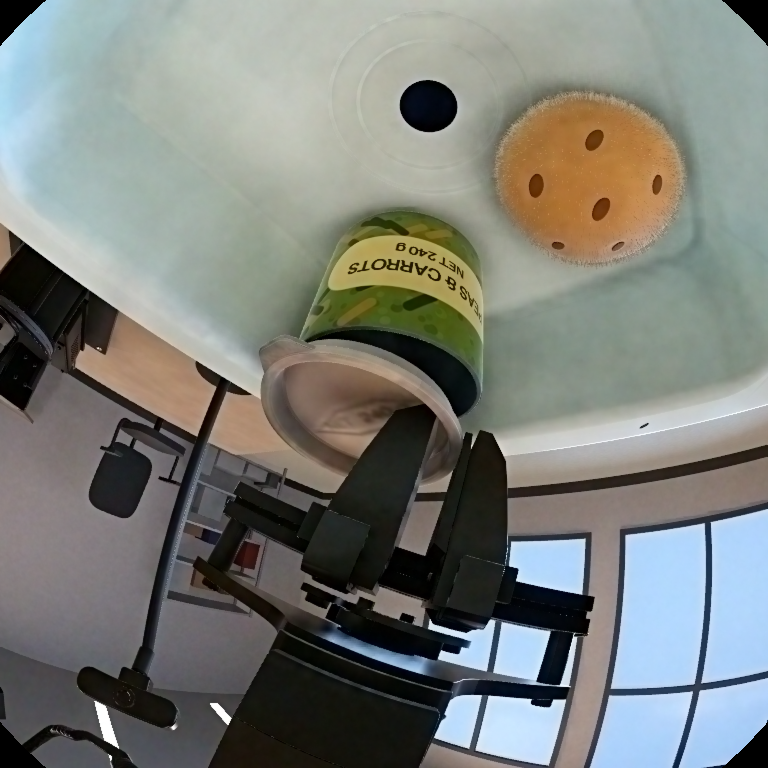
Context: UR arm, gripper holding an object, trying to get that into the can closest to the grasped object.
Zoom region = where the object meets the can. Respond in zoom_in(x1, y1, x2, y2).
zoom_in(160, 180, 520, 540)
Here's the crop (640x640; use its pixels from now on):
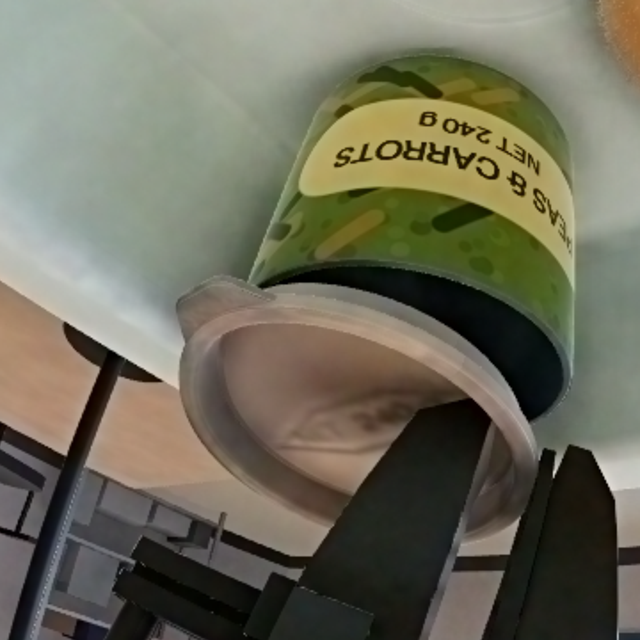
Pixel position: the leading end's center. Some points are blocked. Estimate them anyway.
[362, 411]
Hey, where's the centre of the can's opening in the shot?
[399, 370]
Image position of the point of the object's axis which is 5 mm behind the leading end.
[354, 433]
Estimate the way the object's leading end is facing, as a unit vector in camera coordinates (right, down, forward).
[0.26, -0.71, 0.65]
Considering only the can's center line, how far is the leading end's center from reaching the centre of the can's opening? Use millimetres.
9.5 mm
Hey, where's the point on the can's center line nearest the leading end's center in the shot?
[390, 416]
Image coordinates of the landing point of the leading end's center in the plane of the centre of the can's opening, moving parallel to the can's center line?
[372, 365]
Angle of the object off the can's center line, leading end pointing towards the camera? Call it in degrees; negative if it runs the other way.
-11.3
